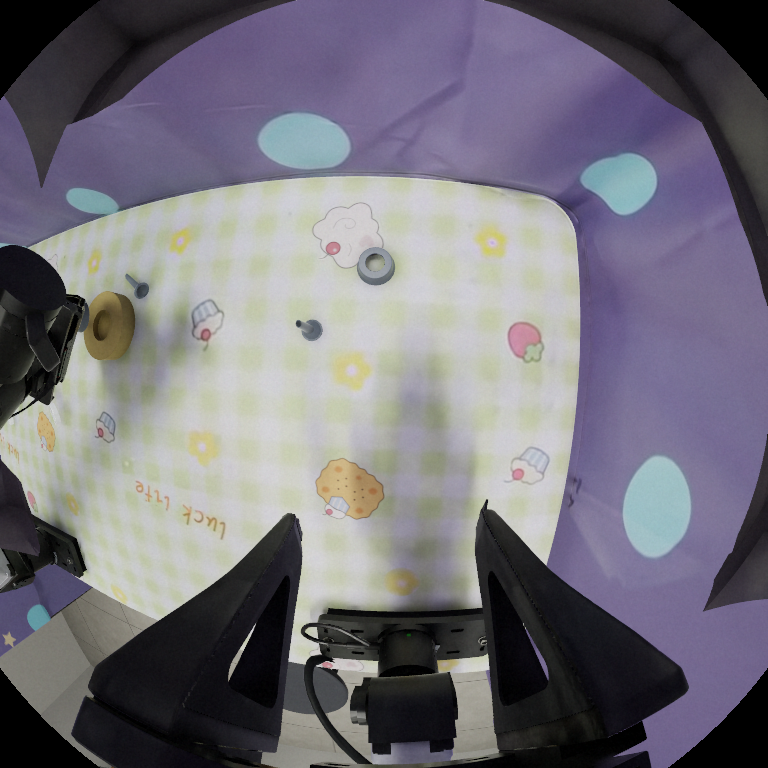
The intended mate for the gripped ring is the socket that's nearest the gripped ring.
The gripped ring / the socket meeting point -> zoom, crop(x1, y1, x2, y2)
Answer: crop(40, 290, 140, 390)
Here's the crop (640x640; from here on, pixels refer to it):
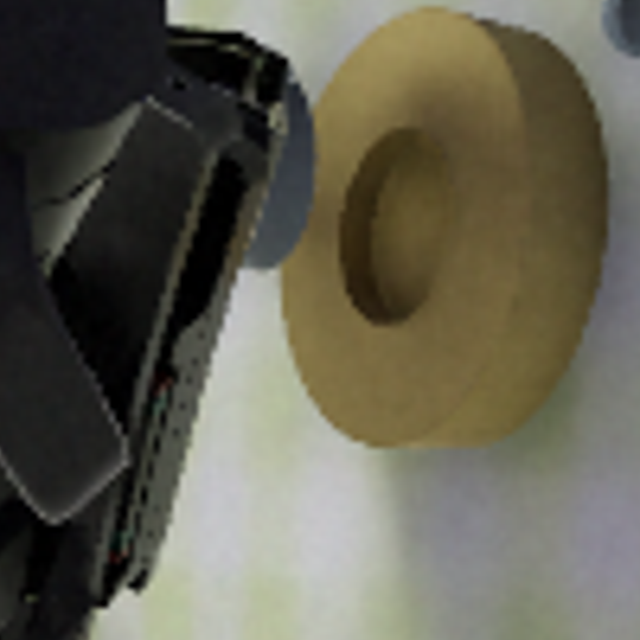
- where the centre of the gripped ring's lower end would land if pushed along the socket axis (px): (404, 189)
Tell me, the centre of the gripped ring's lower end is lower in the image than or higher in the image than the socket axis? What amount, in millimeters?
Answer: higher, 6.9 mm
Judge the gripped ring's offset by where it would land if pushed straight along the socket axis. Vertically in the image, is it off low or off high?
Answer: High
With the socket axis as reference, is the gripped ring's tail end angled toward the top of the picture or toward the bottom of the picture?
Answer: down
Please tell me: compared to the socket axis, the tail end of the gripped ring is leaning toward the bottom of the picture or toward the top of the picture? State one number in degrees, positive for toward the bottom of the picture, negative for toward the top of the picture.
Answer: +6.7
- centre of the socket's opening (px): (393, 225)
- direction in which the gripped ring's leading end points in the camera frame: [0.06, -0.16, 0.99]
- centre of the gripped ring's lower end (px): (265, 168)
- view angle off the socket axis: 51.4°
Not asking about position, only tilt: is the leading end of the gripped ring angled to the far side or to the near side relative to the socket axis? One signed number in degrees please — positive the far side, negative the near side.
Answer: -0.6
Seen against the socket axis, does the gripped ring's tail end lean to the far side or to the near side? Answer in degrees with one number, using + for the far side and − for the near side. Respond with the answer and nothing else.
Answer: +0.6
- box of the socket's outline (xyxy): [339, 126, 451, 325]
